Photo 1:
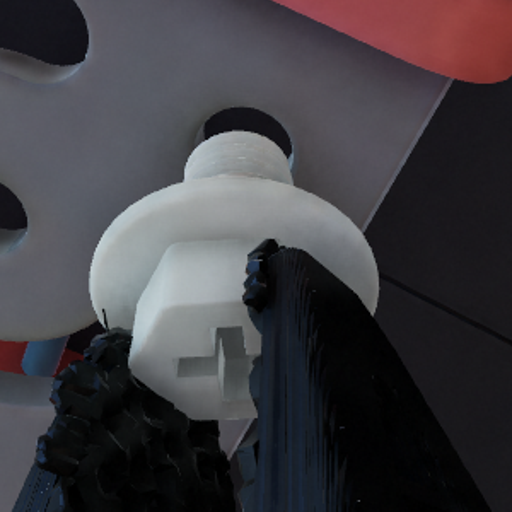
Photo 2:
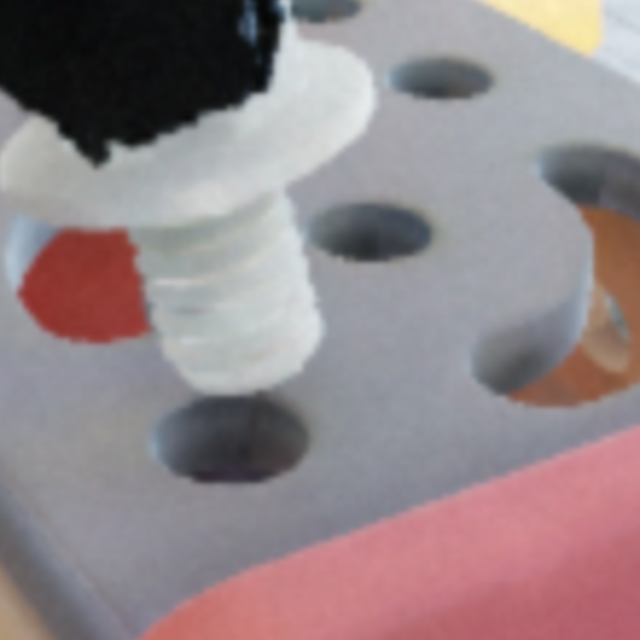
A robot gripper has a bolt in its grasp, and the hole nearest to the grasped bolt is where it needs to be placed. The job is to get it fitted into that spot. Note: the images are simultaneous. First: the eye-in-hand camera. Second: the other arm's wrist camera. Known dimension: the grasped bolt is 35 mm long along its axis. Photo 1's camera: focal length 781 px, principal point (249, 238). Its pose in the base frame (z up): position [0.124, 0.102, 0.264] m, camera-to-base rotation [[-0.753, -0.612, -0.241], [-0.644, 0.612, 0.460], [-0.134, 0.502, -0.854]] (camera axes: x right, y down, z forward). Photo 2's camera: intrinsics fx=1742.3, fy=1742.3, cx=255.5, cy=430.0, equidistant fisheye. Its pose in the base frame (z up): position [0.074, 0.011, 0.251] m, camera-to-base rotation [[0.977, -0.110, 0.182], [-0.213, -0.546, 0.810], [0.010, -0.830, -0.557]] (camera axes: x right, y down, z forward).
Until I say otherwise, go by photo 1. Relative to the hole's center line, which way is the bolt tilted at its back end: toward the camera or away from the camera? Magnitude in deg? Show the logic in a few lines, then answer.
If it were straight, the bolt would be seen about 26° from end-on
It's seen about 37° from end-on
Its back end leans 37 - 26 = 11° away from the camera, so its leading end points toward the camera
So: away, 11°
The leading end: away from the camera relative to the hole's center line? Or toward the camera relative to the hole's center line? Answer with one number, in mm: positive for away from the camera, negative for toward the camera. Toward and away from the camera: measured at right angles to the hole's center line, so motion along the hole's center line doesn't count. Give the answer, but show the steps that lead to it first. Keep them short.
Photo 1: leading end at (239, 165), hole at (243, 155)
Photo 2: leading end at (252, 362), hole at (230, 437)
Let g be the gap along the axis, d the offset away from photo 1's camera, and s the offset to the right in photo 1
s ≈ 0.0 mm
In photo 1 it looks 1.4 mm out along the axis: 0.43 g + 0.9 d = 1.4
In photo 2 it looks 7.1 mm out along the axis: 0.83 g + 0.46 d - 0.32 s = 7.1
Solving: g = 10.5 mm, d = -3.4 mm
So: -3.4
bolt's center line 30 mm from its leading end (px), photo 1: (233, 326)
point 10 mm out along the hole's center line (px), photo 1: (233, 183)
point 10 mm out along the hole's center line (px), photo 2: (231, 350)
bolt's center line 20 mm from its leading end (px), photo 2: (199, 172)
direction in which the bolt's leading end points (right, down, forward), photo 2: [0.23, 0.83, 0.51]
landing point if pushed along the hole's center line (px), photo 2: (251, 453)
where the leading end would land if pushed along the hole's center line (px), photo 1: (249, 136)
